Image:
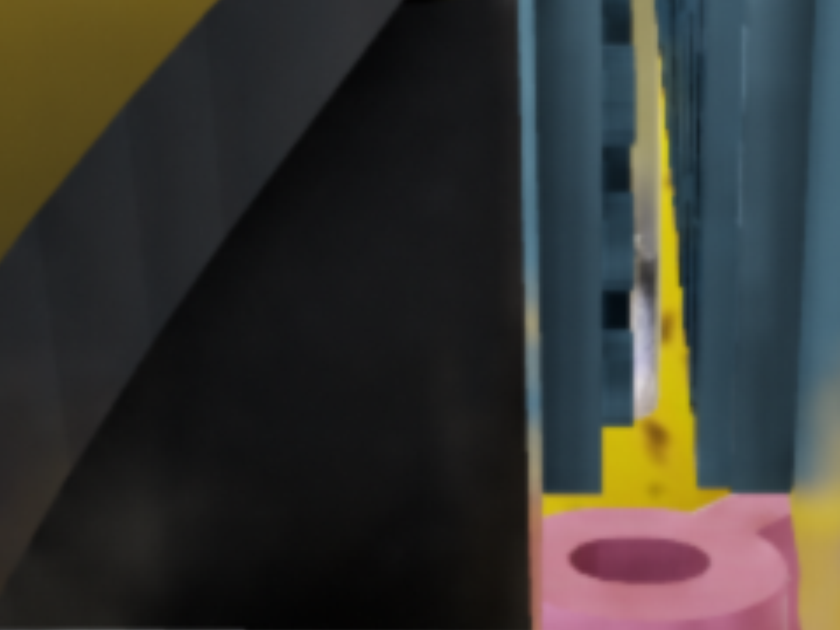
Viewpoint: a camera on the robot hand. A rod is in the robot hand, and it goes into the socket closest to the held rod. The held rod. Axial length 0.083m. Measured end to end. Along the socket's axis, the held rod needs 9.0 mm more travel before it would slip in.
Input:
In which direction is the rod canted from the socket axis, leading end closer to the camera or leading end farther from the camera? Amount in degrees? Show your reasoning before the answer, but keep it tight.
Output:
If it were straight, the rod would be seen about 72° from end-on
It's seen about 56° from end-on
Its tail end leans 72 - 56 = 16° closer to the camera, so its leading end points farther from the camera
Final answer: Farther, 16°
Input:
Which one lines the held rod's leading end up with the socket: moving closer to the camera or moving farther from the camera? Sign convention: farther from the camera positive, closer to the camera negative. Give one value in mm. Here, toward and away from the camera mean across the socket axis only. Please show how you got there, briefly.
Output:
Leading end at (632, 408), socket at (639, 559)
Gap along the axis ≈ 9.0 mm
Pushed straight in, it lands at (629, 537)
Its miss has a component of 22.1 px farther from the camera
Scale that way ≈ 5.84 px/mm
Offset = 22.1 / 5.84 = 3.8 mm
Final answer: -3.8
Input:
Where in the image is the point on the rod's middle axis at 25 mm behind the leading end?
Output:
(639, 62)
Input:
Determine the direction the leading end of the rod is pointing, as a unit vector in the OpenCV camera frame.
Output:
[0.02, 0.91, 0.42]
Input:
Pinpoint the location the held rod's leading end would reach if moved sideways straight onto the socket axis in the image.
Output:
(642, 427)
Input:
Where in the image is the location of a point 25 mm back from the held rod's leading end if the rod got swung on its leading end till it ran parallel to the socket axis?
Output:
(642, 32)
